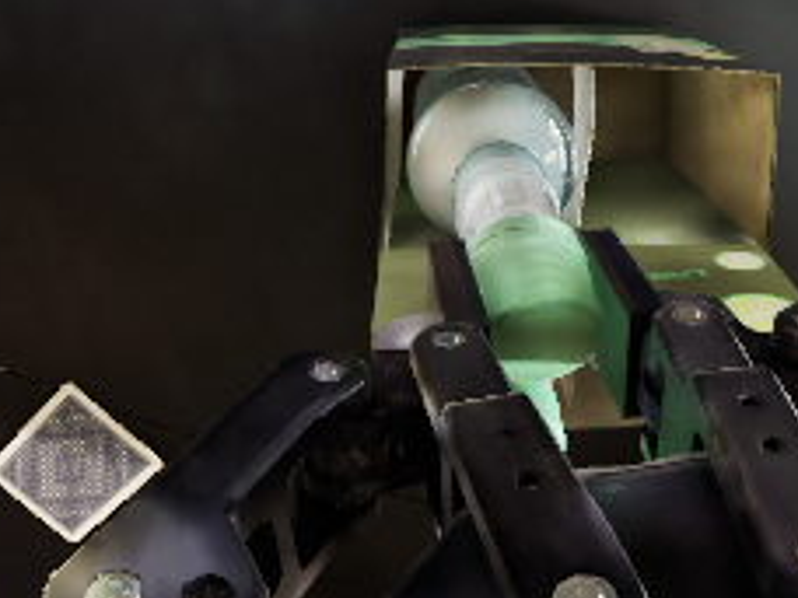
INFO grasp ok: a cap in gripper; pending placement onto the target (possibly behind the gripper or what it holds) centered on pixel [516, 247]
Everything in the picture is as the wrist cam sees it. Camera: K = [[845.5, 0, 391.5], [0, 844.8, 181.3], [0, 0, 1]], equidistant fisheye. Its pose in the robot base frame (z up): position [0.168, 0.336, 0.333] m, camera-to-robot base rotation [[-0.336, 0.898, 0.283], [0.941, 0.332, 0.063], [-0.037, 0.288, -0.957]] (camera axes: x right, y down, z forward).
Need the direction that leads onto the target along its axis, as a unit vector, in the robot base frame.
[0.00, 0.00, -1.00]

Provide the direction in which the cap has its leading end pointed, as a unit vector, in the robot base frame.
[-0.33, -0.22, -0.92]

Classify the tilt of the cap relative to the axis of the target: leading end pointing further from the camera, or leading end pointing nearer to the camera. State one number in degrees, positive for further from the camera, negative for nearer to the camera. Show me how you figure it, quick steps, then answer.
If it were straight, the cap would be seen about 23° from end-on
It's seen about 46° from end-on
Its rear end leans 46 - 23 = 23° further from the camera, so its leading end points nearer to the camera
=> -23

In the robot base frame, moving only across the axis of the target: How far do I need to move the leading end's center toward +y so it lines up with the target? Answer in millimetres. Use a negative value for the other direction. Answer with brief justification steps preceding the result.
Move to the right ≈ 0.0 mm, along [-0.60, 0.80, 0.00]
Move further from the camera ≈ 1.7 mm, along [0.80, 0.60, 0.00]
y: 0.0 × 0.8 + 1.7 × 0.6 = 1.0 mm
=> 1.0

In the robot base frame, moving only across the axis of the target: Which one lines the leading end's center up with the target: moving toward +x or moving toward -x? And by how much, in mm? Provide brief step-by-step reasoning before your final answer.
Move to the right ≈ 0.0 mm, along [-0.60, 0.80, 0.00]
Move further from the camera ≈ 1.7 mm, along [0.80, 0.60, 0.00]
x: 0.0 × -0.6 + 1.7 × 0.8 = 1.4 mm
=> 1.4 mm +x
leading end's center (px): (519, 259)
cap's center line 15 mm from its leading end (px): (533, 314)
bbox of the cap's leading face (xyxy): [459, 213, 579, 300]
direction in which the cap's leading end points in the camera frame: [-0.07, -0.64, 0.77]
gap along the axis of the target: 10.8 mm
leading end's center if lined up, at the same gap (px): (521, 266)
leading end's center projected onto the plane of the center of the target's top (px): (514, 240)
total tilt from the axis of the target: 24°
